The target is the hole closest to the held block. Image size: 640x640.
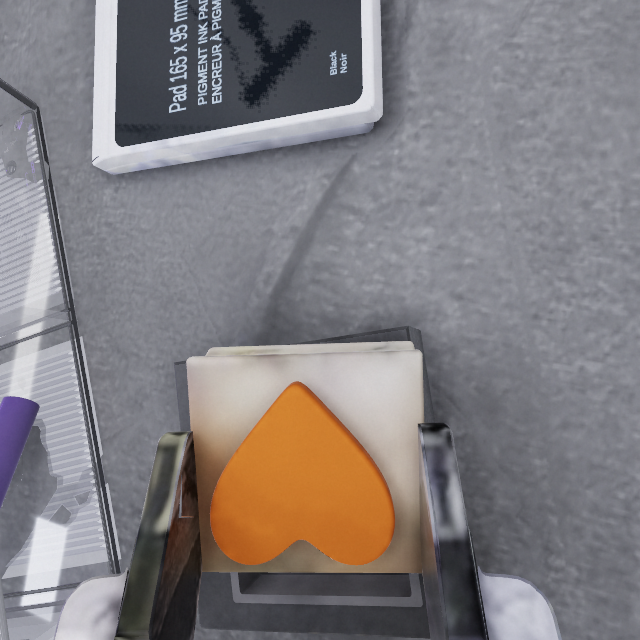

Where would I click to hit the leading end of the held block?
[314, 438]

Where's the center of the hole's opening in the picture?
[309, 505]

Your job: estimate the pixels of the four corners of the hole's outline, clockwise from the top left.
[222, 427], [384, 410], [412, 597], [240, 594]

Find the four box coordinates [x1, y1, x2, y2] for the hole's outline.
[222, 410, 412, 597]

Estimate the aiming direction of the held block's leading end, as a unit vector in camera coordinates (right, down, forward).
[0.08, -0.07, 0.99]

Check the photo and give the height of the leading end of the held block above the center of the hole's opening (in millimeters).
19

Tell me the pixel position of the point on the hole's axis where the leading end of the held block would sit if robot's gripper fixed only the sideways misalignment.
[284, 528]

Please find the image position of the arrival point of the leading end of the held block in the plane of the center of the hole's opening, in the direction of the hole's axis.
[336, 427]

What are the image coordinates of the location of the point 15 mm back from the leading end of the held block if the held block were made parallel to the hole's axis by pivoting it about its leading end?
[292, 450]

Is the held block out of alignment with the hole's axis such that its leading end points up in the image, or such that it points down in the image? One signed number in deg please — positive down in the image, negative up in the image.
-8

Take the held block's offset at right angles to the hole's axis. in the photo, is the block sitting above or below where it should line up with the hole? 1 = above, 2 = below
1

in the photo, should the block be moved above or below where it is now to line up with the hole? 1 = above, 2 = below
2

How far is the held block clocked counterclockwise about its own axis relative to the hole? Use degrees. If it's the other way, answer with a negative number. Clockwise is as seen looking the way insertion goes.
-7

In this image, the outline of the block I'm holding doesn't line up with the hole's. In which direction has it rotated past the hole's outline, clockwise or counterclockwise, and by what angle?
Clockwise, 7°.

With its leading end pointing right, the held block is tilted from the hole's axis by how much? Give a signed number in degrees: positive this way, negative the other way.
-14

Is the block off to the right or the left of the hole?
It's off to the right.

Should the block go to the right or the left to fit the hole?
It should go to the left.
